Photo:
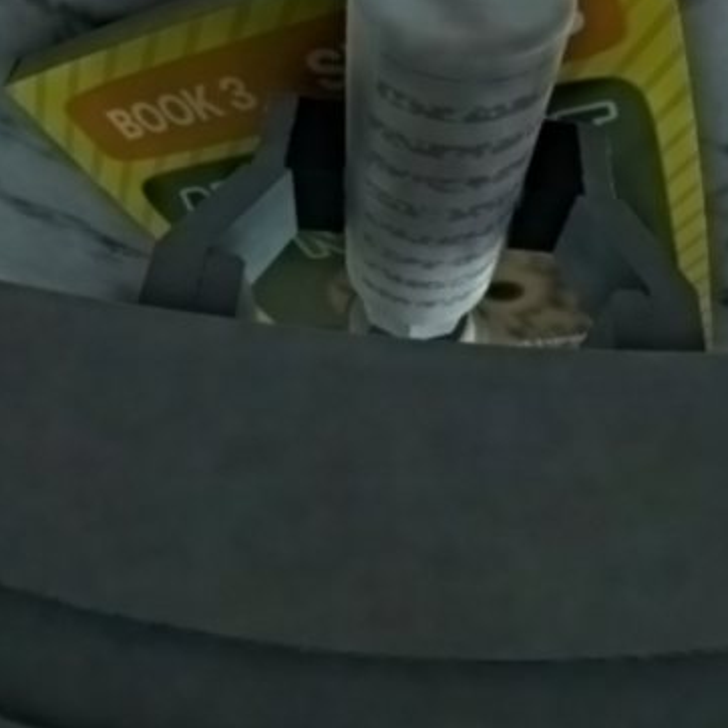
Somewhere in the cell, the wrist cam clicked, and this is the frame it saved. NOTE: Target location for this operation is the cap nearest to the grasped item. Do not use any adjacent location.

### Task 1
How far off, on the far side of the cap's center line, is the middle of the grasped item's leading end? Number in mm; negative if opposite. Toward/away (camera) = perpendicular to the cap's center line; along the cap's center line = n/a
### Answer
-1.7

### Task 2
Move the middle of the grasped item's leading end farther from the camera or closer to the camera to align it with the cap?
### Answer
Farther

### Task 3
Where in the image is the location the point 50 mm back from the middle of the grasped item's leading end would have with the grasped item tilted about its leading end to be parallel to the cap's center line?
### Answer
(358, 131)

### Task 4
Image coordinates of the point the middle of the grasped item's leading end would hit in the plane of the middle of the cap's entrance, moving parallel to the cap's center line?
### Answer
(423, 314)

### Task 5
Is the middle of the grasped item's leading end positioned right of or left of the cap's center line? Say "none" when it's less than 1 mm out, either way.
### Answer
Right

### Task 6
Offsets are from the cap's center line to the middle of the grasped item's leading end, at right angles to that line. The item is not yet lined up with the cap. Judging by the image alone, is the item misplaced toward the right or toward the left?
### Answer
Toward the right

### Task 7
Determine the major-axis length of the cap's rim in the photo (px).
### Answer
113 px

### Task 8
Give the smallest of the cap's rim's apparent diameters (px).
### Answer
95 px

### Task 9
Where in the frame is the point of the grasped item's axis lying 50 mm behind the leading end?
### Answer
(438, 146)

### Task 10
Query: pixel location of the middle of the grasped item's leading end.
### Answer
(414, 291)

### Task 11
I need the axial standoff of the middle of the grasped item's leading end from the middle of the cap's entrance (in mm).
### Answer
10.2 mm

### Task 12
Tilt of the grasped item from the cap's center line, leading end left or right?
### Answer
Left

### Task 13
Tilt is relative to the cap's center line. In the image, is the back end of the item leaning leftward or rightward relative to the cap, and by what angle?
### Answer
Rightward, 13°

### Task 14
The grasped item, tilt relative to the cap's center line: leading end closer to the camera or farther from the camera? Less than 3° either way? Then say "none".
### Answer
Farther

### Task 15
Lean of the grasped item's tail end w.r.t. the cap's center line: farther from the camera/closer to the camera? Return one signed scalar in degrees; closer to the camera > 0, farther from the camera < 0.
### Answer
+9
